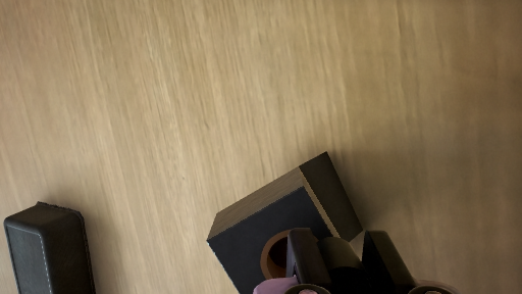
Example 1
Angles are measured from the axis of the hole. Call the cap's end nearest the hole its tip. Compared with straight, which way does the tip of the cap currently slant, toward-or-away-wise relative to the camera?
Toward the camera

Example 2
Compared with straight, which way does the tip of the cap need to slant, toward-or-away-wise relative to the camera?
Away from the camera

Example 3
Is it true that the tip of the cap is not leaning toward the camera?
No

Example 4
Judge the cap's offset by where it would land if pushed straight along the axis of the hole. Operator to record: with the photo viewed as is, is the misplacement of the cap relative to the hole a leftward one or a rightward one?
Rightward

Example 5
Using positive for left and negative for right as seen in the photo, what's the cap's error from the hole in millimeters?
-12 mm

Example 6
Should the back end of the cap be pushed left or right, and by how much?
Left, 2°

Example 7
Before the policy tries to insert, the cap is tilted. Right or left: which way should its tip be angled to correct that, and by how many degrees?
Right, 2 degrees

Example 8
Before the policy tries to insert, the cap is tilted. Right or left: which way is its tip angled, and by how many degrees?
Left, 2 degrees

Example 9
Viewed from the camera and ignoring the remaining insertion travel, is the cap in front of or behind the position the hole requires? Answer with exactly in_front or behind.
in_front
